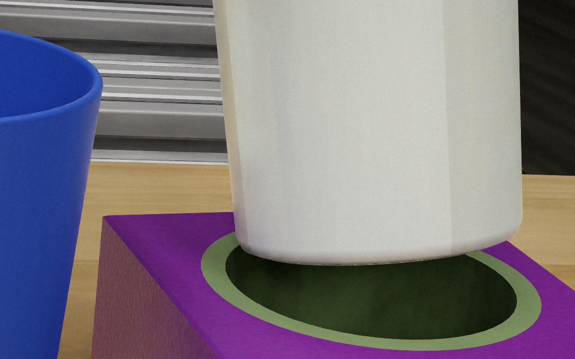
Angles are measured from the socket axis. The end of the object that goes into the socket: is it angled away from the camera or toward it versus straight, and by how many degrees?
Toward the camera, 10°

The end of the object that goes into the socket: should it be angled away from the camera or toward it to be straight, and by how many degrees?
Away from the camera, 10°

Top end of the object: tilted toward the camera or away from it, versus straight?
Away

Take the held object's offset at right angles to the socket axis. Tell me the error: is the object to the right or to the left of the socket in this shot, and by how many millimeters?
To the right, 0.8 millimeters

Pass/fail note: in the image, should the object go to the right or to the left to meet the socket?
To the left

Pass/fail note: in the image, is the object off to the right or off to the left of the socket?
Off to the right

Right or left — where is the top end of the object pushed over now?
It is pushed over to the left.

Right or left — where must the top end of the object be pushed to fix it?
It must be pushed to the right.
